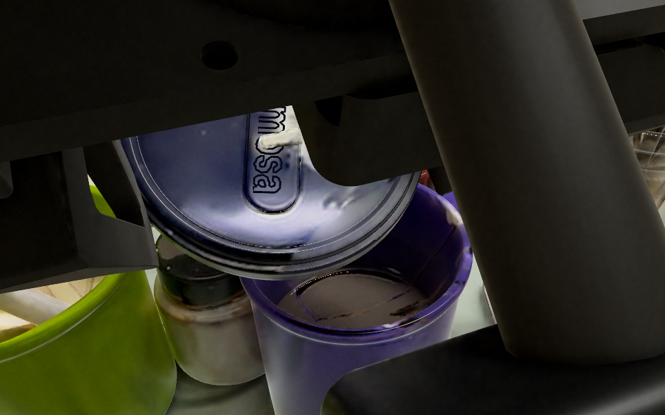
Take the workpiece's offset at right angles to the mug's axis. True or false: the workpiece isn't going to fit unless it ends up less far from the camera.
False
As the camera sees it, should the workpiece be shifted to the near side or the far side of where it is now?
the far side
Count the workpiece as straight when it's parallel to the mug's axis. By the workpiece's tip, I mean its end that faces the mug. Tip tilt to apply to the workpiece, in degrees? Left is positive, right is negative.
-7°
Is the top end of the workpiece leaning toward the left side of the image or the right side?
Right side
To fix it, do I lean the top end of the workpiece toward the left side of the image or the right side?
Left side
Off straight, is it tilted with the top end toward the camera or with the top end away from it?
Top toward
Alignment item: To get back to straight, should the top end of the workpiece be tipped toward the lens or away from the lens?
The top end should be tipped 31° away from the lens.
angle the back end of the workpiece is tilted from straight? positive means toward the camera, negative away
+31°
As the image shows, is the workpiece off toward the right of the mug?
No
